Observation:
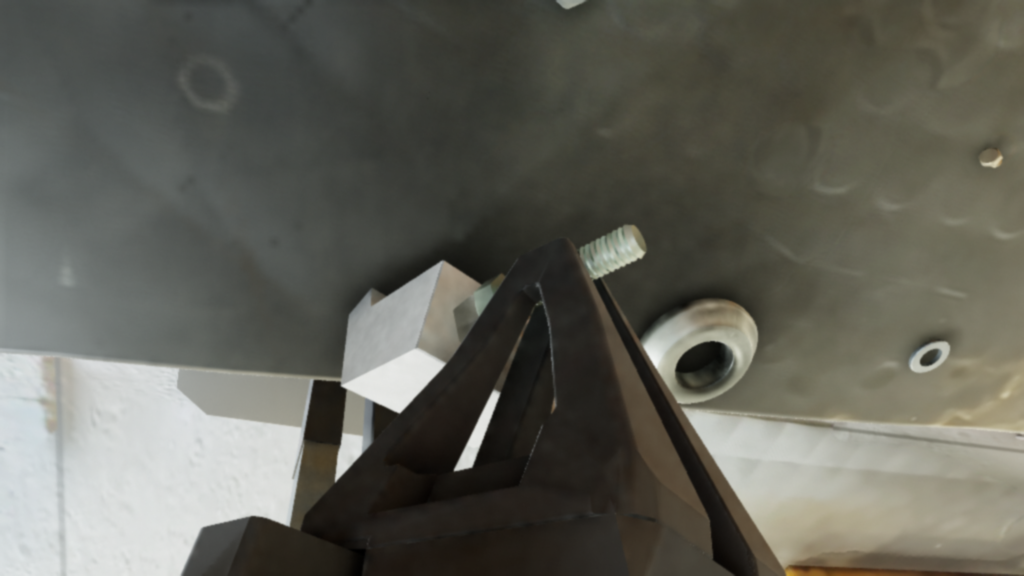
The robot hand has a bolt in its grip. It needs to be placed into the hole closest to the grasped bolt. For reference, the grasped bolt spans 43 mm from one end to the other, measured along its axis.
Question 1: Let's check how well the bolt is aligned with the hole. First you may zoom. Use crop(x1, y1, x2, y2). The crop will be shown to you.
crop(360, 120, 700, 460)
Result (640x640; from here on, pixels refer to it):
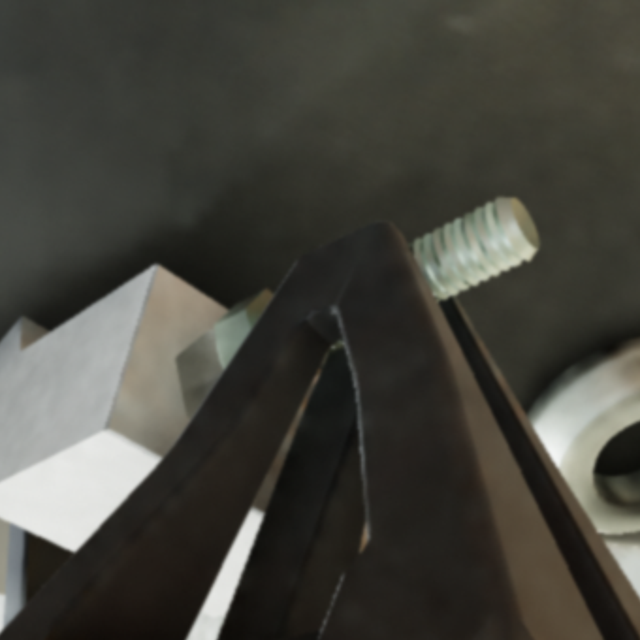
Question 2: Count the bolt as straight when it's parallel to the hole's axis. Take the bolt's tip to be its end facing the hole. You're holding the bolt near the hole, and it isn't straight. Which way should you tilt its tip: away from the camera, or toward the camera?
away
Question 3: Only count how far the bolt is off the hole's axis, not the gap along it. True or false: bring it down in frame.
True
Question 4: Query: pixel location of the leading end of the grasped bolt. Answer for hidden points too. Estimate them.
[246, 359]
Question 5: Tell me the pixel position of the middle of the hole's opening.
[222, 386]
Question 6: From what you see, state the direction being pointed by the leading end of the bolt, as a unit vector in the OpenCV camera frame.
[-0.79, 0.40, 0.47]
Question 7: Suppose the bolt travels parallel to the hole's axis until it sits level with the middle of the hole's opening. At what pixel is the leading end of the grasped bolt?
[217, 374]
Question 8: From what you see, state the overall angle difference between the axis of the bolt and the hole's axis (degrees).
14.2°
